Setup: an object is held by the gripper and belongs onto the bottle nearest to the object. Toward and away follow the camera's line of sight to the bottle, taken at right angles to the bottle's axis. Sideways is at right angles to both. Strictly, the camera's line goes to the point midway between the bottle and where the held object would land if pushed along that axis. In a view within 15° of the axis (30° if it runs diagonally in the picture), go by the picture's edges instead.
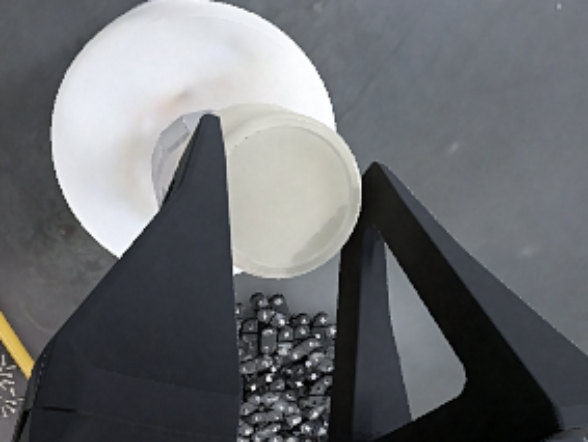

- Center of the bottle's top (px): [215, 185]
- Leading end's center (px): [253, 181]
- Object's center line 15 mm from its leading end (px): [270, 190]
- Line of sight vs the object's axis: 17°
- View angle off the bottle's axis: 20°
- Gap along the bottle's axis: 6.3 mm
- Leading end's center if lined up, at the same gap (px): [219, 193]
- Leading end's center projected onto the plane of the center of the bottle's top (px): [249, 173]
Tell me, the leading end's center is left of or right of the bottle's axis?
Right
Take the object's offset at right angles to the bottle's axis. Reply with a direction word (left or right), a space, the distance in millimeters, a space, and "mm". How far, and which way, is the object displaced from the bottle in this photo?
right 9.1 mm
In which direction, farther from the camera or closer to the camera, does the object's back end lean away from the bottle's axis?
Closer
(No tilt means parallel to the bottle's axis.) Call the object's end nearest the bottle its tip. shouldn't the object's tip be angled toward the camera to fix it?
yes
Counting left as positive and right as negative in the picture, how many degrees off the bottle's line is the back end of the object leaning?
-7°
